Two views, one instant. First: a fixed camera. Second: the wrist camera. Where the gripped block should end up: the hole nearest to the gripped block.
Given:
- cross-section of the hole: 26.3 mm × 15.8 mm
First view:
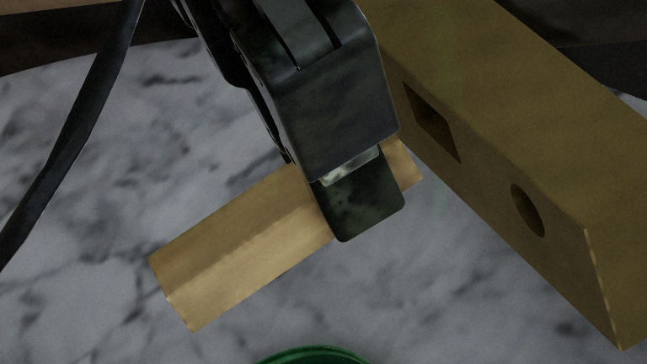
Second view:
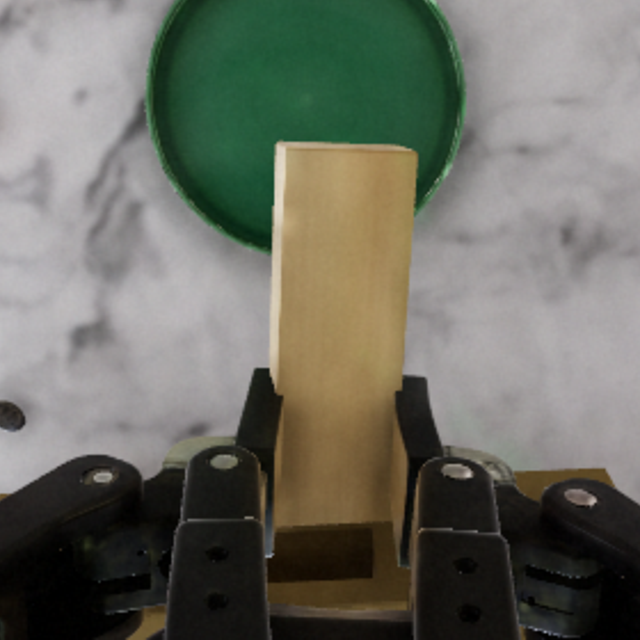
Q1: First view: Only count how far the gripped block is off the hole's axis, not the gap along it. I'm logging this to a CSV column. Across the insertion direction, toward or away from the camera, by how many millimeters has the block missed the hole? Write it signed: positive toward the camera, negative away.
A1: -4.2
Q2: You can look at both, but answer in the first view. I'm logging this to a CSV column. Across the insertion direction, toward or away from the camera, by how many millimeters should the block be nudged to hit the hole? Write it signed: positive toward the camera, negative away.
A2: 4.2
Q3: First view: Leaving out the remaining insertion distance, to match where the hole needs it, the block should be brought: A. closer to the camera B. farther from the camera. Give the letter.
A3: A
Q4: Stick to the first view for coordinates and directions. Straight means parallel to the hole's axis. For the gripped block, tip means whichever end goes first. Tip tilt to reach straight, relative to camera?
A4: 9.5° away from the camera.
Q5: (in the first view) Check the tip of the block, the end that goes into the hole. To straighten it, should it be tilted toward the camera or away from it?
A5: Away from it
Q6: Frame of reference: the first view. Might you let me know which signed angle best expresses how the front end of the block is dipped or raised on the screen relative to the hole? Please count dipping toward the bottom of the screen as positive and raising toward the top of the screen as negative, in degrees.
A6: -4.5°
